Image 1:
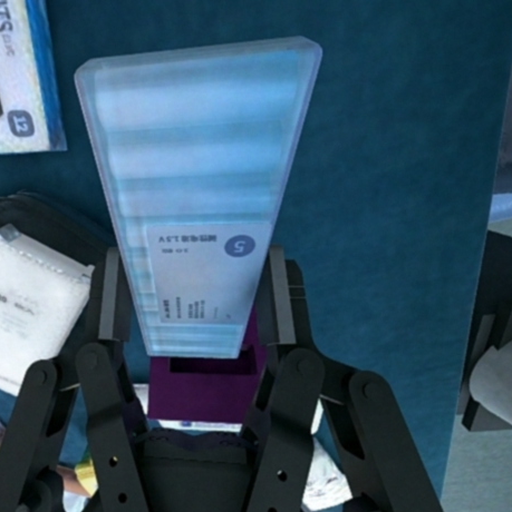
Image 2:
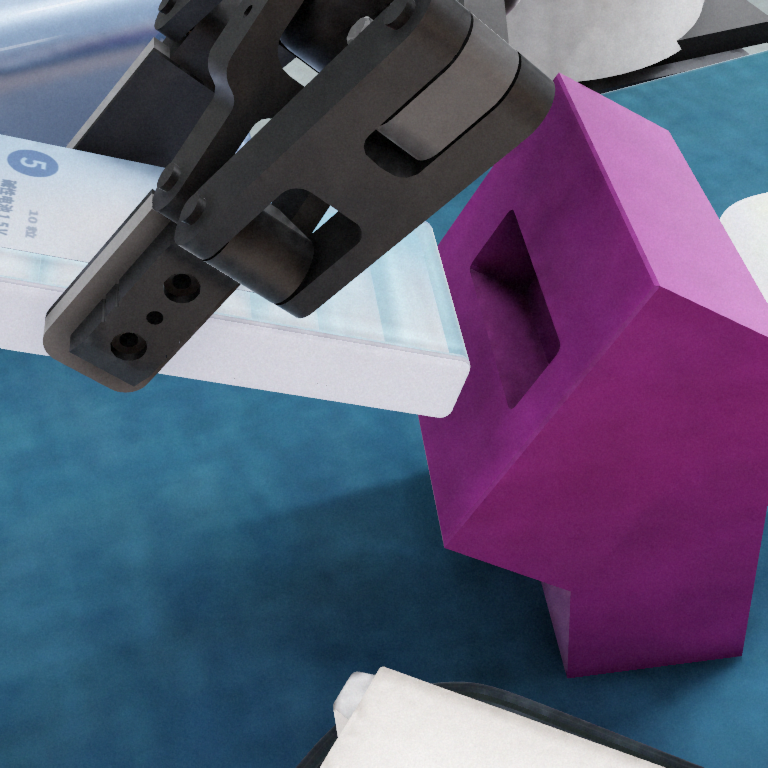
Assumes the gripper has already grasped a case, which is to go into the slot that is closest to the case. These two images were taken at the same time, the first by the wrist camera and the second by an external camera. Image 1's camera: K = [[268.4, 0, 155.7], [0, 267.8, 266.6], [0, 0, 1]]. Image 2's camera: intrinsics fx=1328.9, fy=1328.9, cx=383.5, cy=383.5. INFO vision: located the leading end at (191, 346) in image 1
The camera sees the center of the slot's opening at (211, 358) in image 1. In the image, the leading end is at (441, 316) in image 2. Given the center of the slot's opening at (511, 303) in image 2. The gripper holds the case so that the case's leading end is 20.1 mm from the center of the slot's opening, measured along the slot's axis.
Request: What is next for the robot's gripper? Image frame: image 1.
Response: Tilt the case's rear end 13° down in the image, pivoting on its leading end. Shift the case 13.7 mm right and 3.4 mm down in the image. Then slide it straight in.
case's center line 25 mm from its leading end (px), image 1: (191, 325)
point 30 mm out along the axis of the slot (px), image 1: (216, 347)
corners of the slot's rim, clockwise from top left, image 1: (169, 342), (253, 344), (258, 375), (168, 372)
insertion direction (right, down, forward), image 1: [0.09, 0.50, 0.86]
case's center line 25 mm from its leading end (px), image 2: (334, 295)
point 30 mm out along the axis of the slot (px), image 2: (402, 255)
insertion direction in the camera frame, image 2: [0.85, 0.34, 0.39]
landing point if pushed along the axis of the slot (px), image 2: (515, 347)
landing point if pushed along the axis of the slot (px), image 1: (190, 353)
